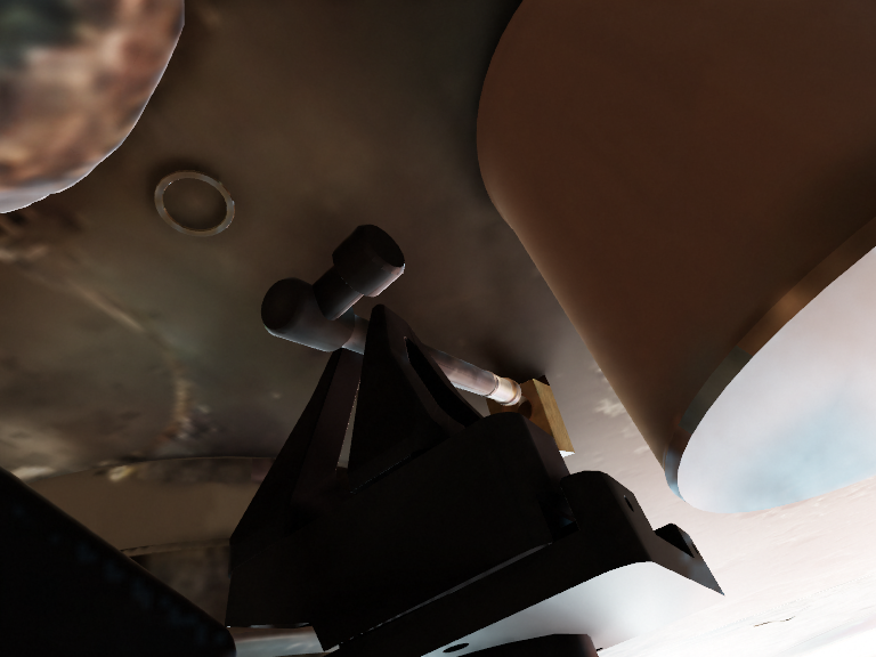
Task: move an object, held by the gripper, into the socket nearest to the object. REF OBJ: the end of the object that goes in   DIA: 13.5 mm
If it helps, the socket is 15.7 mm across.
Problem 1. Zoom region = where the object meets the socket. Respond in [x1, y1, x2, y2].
[440, 320, 560, 440]
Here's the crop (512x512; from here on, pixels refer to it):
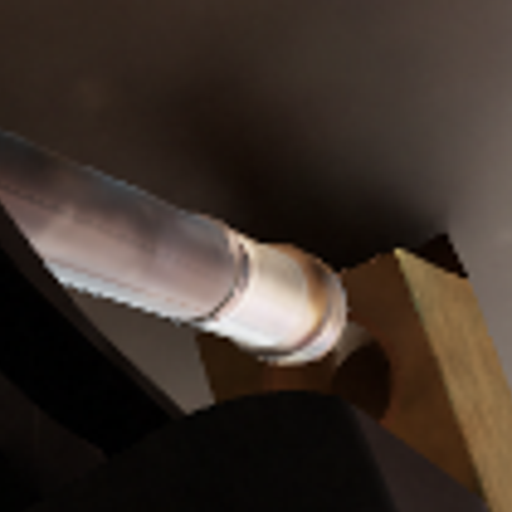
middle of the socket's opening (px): (331, 383)
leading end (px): (299, 311)
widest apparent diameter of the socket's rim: 130 px
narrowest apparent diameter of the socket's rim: 120 px
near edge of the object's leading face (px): (348, 326)
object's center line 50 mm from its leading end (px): (110, 238)
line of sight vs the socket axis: 22°
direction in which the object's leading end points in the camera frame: [0.50, 0.26, 0.83]
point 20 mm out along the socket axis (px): (267, 364)
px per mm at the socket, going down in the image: 8.2
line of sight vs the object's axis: 24°
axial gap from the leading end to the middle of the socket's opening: 9.9 mm
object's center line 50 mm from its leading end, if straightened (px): (108, 243)
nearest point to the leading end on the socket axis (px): (300, 374)
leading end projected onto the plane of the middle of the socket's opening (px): (329, 322)
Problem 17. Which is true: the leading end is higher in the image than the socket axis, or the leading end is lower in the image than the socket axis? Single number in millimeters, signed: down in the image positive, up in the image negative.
-7.1
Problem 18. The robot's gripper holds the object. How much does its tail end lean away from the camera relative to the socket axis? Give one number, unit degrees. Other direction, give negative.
0
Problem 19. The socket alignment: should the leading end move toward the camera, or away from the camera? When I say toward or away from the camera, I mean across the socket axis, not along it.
toward
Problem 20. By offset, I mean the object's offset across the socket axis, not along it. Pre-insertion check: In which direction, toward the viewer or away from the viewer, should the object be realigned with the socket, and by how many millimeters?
Toward the viewer, 2.5 mm
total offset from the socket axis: 7.5 mm
